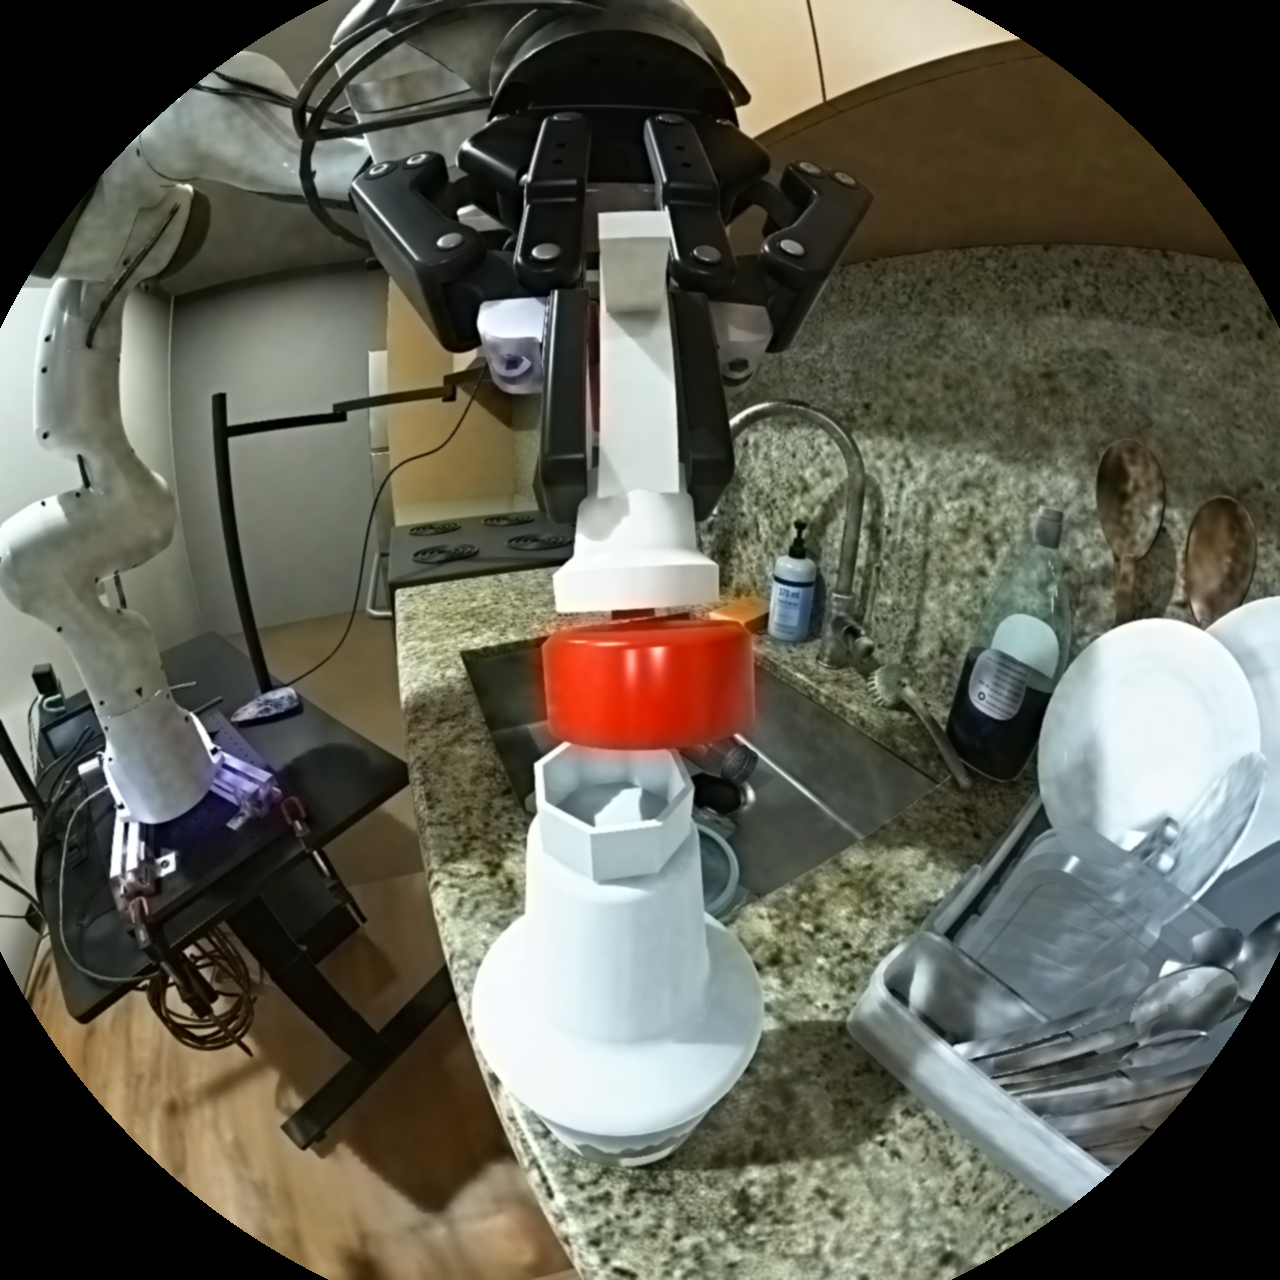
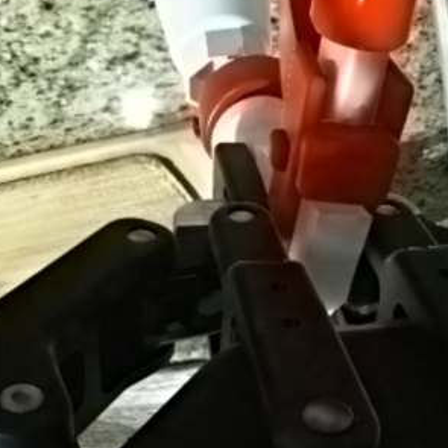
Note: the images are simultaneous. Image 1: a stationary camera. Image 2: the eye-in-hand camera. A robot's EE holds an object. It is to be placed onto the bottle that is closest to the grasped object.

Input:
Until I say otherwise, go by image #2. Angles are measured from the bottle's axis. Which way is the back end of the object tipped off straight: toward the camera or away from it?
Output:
The back end is tipped toward the camera.
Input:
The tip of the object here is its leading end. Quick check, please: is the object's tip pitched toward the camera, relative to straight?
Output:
No
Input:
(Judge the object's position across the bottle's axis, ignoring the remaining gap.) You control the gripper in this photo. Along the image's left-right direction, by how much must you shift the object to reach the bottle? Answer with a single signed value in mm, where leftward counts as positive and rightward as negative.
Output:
+6.8 mm
